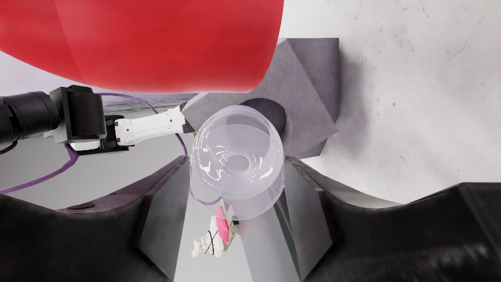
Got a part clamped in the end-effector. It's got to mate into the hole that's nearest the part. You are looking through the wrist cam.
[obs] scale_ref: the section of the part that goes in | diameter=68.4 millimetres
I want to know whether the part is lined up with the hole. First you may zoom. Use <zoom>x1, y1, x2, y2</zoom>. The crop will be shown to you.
<zoom>80, 10, 340, 270</zoom>
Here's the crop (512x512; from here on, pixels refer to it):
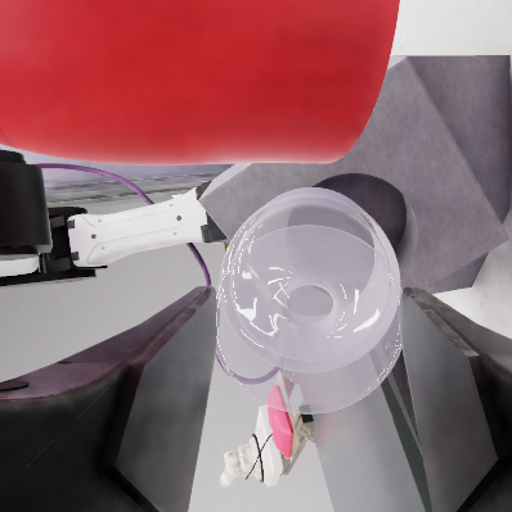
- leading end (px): (312, 255)
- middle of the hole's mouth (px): (352, 238)
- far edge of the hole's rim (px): (359, 297)
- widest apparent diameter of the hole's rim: 132 px
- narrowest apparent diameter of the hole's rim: 123 px
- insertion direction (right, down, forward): [-0.05, -0.37, 0.93]
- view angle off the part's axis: 10 deg
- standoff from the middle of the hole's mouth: 27 mm
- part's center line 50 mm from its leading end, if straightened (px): (313, 299)
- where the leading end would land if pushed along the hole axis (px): (311, 237)
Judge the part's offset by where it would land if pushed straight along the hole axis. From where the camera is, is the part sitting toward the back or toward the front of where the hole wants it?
front
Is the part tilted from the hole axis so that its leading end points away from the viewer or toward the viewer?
away
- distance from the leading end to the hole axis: 23 mm
